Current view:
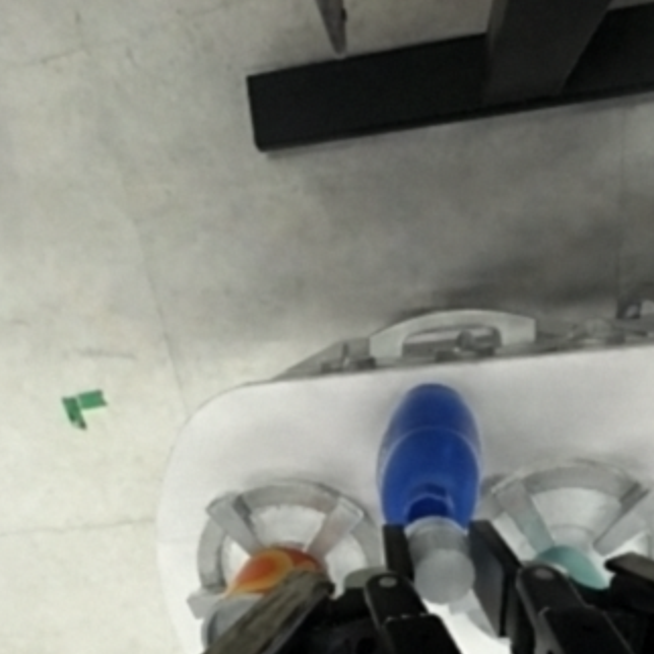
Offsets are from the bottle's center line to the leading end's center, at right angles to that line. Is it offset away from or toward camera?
Away

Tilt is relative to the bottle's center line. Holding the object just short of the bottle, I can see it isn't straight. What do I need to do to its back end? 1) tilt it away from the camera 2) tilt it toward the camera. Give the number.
1

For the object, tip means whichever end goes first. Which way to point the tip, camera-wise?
Toward the camera.

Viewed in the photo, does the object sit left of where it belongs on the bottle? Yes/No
No

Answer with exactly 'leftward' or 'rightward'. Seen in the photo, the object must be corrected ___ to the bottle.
leftward

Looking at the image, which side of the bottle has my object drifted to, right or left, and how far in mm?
Right, 1 mm

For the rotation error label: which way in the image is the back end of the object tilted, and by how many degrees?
Right, 8.6°

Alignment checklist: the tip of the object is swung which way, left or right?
left

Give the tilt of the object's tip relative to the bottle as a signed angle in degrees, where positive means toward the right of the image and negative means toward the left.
-8.6°
